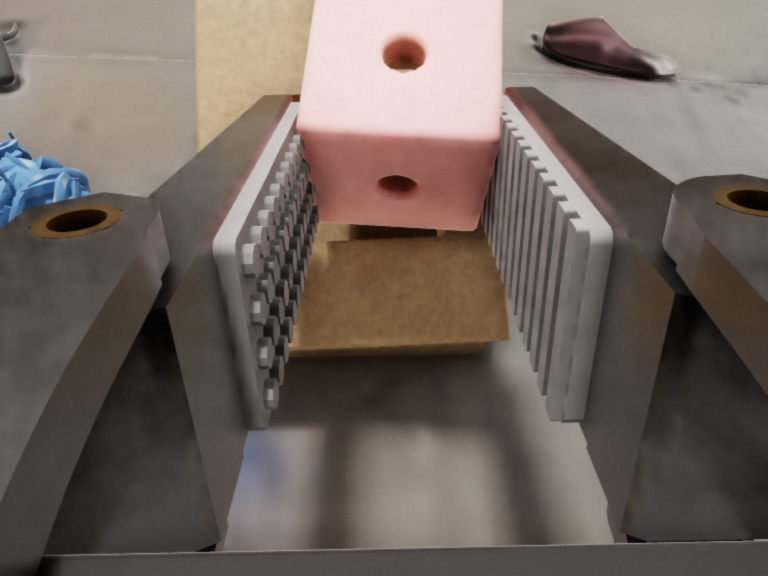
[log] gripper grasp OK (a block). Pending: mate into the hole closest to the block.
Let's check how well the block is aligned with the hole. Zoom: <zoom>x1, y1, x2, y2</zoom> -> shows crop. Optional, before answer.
<zoom>210, 0, 560, 350</zoom>
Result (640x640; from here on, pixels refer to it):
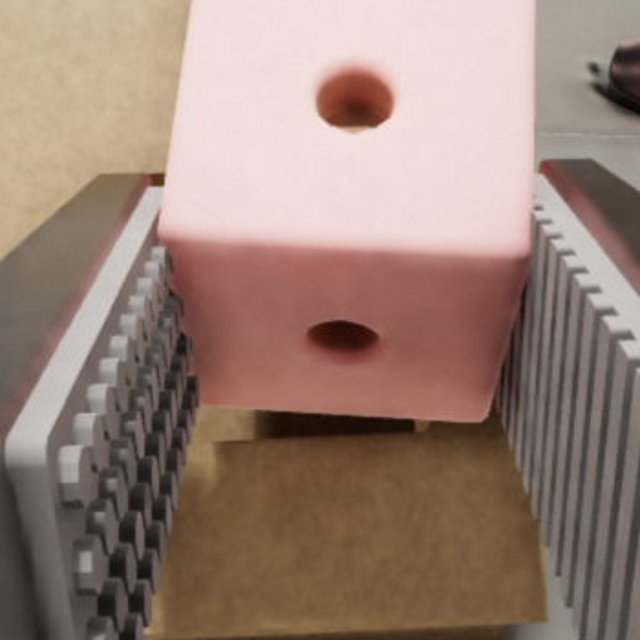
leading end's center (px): (350, 294)
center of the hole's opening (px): (285, 301)
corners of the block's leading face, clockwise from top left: (226, 173), (492, 187), (486, 427), (196, 409)
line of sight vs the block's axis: 33°
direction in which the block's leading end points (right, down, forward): [0.01, 0.36, 0.93]
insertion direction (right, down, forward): [0.00, 0.09, 1.00]
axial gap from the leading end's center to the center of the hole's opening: 4.3 mm
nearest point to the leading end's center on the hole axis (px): (284, 289)
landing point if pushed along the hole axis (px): (349, 305)
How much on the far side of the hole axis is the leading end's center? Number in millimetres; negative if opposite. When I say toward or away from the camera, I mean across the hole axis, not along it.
-0.5
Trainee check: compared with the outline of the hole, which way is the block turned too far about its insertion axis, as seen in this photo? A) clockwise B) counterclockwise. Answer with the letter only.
A
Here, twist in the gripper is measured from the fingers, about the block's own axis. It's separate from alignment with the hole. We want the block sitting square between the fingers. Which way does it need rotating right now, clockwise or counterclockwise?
It needs rotating counterclockwise, by 5°.
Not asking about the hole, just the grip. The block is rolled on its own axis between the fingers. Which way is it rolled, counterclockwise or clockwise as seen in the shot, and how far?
Clockwise, 5°
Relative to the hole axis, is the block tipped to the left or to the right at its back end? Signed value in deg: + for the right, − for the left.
-1
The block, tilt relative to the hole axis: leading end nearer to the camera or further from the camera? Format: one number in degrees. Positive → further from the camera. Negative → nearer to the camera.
-16
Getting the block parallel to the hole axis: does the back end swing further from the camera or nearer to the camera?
nearer
